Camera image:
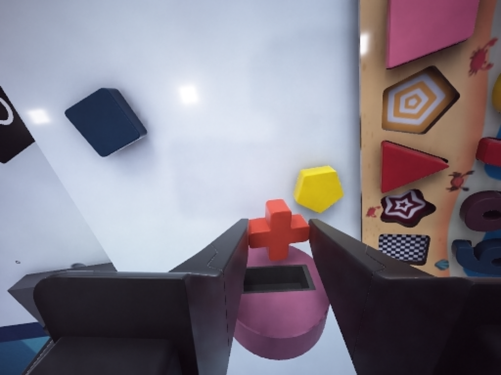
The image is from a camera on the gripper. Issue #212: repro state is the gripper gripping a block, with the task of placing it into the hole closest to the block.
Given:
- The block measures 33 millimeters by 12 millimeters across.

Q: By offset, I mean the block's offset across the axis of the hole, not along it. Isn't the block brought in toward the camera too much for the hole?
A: No

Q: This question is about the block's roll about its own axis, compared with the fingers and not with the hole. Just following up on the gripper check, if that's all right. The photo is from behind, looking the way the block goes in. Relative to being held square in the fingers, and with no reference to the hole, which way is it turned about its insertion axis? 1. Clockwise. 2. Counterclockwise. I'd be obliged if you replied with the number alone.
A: 2

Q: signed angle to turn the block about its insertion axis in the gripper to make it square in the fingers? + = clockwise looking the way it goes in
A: +12°

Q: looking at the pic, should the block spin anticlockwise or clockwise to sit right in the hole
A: clockwise

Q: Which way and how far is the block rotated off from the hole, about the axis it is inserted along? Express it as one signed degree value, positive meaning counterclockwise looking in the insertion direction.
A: +7°

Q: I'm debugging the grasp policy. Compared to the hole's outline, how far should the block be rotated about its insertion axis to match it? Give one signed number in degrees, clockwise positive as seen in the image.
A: 7°
